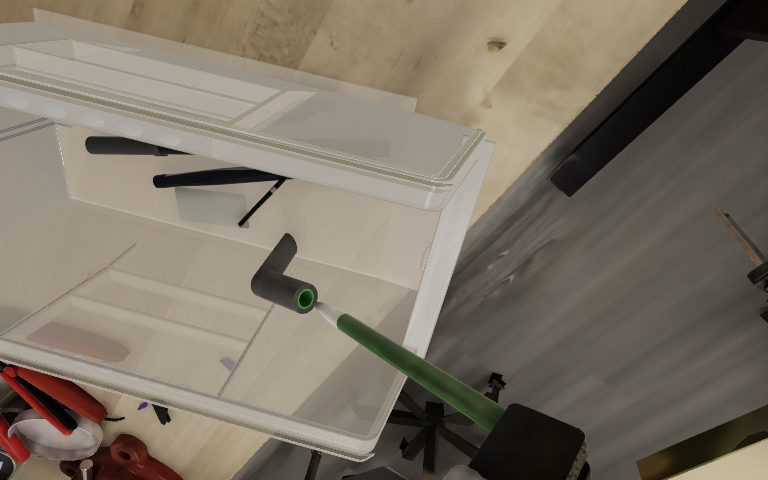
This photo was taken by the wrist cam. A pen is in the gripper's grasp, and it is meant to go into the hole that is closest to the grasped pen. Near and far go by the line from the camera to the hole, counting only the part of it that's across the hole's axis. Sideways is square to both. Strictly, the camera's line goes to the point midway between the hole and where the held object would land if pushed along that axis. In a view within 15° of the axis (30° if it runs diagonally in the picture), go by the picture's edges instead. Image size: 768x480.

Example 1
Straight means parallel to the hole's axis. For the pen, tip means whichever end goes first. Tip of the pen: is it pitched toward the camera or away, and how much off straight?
Away, 11.2°
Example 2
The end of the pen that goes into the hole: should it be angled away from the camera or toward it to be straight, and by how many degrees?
Toward the camera, 11.2°
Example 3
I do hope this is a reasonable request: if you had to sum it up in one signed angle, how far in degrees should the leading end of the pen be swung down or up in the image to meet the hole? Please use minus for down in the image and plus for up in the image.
-6.3°
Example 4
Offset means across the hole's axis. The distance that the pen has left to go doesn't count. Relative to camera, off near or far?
Far
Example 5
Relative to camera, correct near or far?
Near
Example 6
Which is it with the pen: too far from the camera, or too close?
Too far from the camera, 4 mm.
